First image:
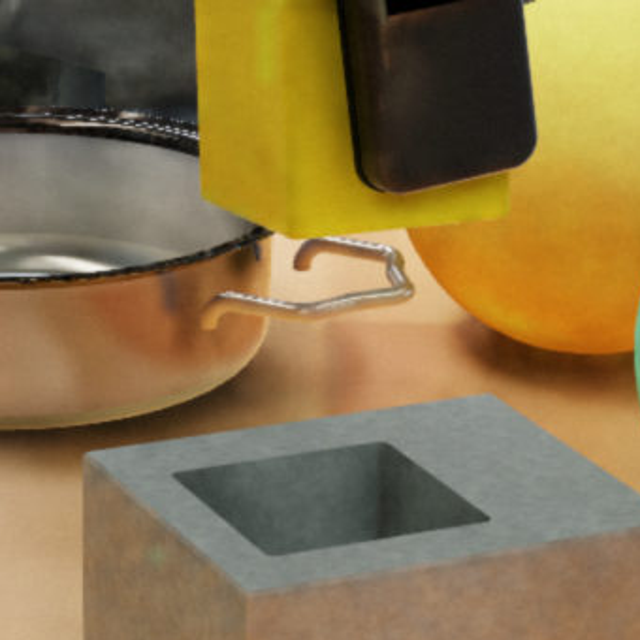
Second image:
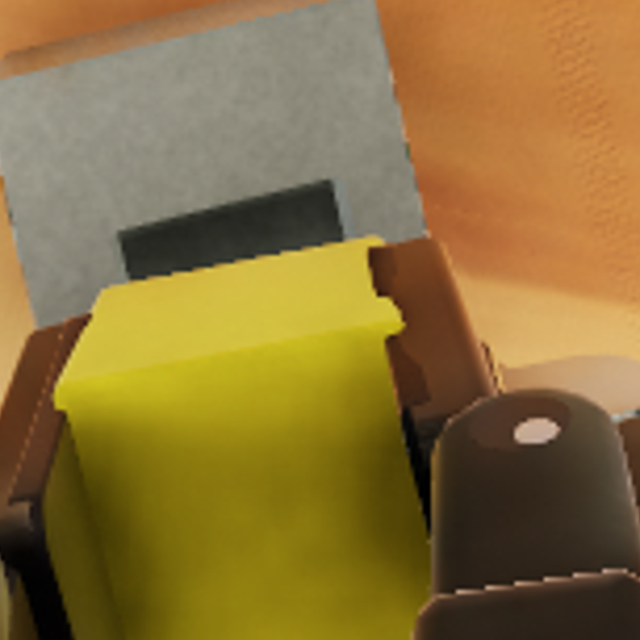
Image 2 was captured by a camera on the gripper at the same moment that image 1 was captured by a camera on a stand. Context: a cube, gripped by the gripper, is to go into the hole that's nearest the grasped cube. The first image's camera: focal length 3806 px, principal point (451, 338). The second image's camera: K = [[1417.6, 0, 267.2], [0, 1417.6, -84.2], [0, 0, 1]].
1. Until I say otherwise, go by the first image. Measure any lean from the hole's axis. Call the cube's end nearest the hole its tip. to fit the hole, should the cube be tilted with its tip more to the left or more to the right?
left
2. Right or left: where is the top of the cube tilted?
left
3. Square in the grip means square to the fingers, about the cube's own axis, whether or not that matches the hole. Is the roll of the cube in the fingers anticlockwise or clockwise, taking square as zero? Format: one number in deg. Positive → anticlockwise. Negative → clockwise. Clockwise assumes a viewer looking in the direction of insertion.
-3
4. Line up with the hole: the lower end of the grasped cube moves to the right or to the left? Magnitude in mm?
Left, 2.3 mm
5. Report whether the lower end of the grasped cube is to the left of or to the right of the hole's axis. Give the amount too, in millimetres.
Right, 2.3 mm
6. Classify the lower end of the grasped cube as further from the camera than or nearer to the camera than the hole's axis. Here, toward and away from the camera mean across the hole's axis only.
Further
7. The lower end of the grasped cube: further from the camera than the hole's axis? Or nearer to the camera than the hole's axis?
Further
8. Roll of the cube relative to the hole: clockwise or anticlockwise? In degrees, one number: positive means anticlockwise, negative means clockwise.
-2
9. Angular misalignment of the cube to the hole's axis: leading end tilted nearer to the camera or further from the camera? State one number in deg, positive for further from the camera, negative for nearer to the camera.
-6
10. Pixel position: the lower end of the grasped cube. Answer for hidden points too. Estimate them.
(353, 210)
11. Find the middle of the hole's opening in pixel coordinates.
(329, 496)
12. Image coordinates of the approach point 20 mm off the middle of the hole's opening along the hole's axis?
(332, 345)
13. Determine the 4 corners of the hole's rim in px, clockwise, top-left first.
(168, 473), (385, 440), (494, 520), (268, 557)
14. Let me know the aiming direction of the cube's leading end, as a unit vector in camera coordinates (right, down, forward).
[0.01, 0.97, 0.22]
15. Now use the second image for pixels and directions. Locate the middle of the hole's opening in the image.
(253, 320)
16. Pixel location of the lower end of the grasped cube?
(268, 400)
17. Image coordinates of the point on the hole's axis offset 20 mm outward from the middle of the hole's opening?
(268, 372)
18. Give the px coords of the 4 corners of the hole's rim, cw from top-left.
(108, 233), (343, 175), (396, 406), (162, 467)
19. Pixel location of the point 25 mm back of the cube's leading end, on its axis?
(263, 509)
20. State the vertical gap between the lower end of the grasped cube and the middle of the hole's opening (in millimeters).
36.8 mm
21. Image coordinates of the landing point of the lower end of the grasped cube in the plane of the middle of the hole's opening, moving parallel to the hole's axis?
(241, 299)
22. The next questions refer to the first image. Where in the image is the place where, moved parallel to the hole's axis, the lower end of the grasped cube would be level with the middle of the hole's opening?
(347, 490)
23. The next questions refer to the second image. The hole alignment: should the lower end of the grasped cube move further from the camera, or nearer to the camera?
Further
